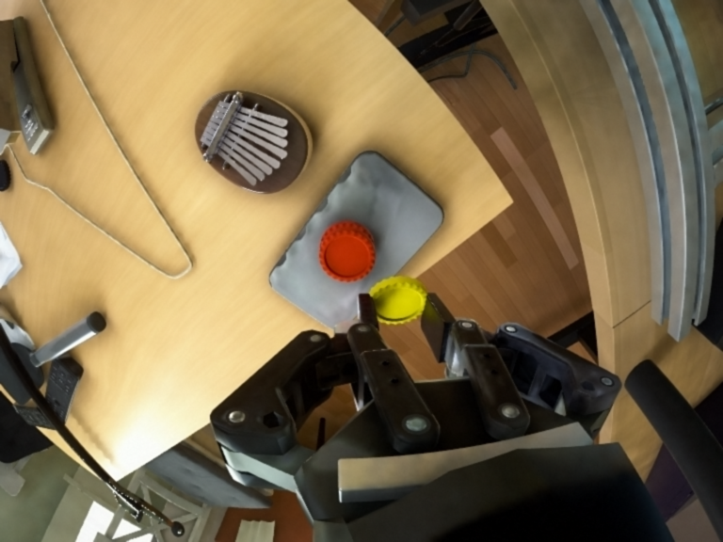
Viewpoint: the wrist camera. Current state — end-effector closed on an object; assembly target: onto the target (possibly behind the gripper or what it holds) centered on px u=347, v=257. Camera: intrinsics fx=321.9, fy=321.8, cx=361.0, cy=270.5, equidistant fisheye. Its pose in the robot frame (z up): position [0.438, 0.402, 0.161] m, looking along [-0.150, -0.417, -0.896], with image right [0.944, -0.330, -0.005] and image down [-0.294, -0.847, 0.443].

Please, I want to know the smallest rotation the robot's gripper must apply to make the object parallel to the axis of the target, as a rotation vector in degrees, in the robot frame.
[-16, 2, 0]

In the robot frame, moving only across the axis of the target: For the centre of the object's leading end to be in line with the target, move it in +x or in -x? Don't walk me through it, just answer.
-x

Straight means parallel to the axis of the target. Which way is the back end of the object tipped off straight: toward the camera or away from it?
The back end is tipped away from the camera.

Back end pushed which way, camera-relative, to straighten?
Toward the camera.

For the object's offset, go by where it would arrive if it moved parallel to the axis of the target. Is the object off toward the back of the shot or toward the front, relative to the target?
Toward the back

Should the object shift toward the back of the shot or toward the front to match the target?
Toward the front

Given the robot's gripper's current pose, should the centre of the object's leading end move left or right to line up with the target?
Left

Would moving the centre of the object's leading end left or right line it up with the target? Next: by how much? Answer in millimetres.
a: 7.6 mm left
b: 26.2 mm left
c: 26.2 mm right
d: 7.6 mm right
b

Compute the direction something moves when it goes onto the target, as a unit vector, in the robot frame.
[0.00, 0.00, -1.00]

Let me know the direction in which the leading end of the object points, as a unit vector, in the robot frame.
[0.03, 0.28, -0.96]

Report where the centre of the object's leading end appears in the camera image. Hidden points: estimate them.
(397, 297)

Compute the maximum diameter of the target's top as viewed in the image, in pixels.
57

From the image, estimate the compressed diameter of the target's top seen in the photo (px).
51

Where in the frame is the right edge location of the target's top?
(375, 256)

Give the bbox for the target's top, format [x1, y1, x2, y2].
[319, 230, 375, 282]

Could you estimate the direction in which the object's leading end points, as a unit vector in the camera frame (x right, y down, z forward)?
[-0.06, -0.67, 0.74]

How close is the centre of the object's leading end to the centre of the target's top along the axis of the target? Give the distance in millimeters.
19.9 mm

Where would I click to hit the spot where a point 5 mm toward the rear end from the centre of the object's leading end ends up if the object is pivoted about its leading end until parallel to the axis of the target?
(397, 302)
